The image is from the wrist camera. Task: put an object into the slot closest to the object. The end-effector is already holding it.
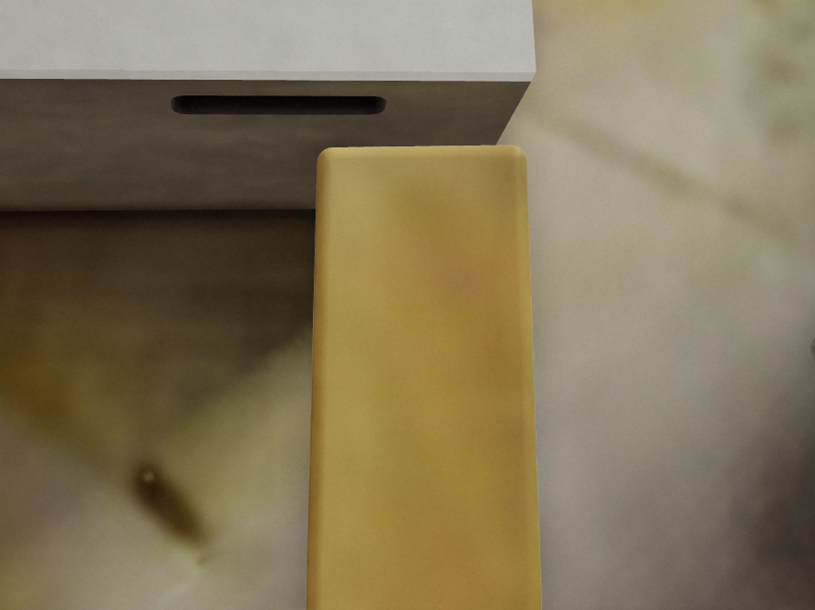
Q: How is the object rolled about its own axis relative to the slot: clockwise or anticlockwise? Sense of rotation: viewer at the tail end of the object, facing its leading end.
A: anticlockwise
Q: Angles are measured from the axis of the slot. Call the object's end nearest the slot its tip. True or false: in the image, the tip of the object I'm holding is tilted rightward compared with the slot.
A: True
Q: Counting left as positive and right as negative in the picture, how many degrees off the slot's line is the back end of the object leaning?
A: 2°
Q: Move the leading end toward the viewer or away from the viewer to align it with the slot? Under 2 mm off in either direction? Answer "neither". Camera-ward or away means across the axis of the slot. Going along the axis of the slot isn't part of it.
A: away
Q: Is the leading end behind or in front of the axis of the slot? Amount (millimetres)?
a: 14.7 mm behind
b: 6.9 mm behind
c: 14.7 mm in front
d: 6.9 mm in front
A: d
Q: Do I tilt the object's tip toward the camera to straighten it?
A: No.
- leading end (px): (421, 146)
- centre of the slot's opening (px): (279, 105)
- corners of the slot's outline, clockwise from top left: (169, 95), (388, 96), (383, 114), (172, 114)
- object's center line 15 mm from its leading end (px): (423, 381)
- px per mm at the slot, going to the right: 14.4
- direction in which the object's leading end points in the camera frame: [-0.01, -0.98, 0.22]
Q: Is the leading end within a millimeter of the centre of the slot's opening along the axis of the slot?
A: no
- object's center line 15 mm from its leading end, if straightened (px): (430, 379)
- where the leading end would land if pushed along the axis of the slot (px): (419, 69)
